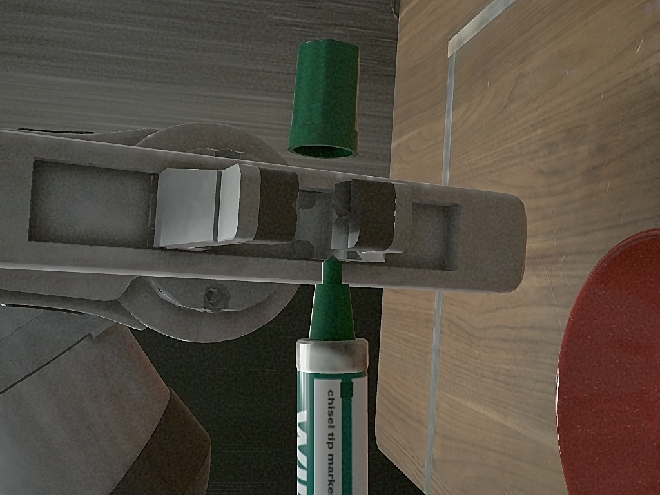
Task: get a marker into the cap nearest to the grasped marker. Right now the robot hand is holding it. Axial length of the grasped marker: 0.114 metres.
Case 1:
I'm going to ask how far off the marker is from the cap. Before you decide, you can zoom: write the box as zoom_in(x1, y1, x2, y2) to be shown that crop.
zoom_in(100, 0, 480, 380)
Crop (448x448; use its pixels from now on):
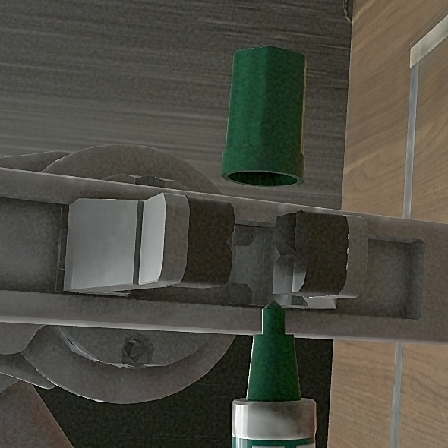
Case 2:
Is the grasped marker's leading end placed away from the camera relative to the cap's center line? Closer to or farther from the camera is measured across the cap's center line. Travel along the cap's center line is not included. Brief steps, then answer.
Leading end at [273, 299], cap at [262, 178]
Gap along the axis ≈ 25.9 mm
Pushed straight in, it lands at [281, 172]
Its miss has a component of 7.9 px toward the camera
Scale that way ≈ 0.97 px/mm
Offset = 7.9 / 0.97 = 8.1 mm
Final answer: no
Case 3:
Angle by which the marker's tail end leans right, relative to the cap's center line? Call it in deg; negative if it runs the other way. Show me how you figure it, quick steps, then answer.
Leading end at [273, 299]
20 mm back along its center line: [273, 399]
If it were straight, that would be at [267, 399]
The difference has a component of 6.3 px right
At about 5.02 px/mm, that's 6.3 / 5.02 = 1.3 mm
Its tail end leans asin(1.3 / 20) = 4° that way, so its leading end points left
Final answer: 4
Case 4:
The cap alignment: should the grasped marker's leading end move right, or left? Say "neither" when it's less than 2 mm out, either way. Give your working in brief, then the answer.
Leading end at [273, 299], cap at [262, 178]
Gap along the axis ≈ 25.9 mm
Pushed straight in, it lands at [281, 172]
Its miss has a component of 18.4 px right
Scale that way ≈ 4.82 px/mm
Offset = 18.4 / 4.82 = 3.8 mm
Final answer: left
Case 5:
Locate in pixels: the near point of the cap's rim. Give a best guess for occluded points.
[262, 171]
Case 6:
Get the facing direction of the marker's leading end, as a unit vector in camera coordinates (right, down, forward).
[0.00, -1.00, 0.06]
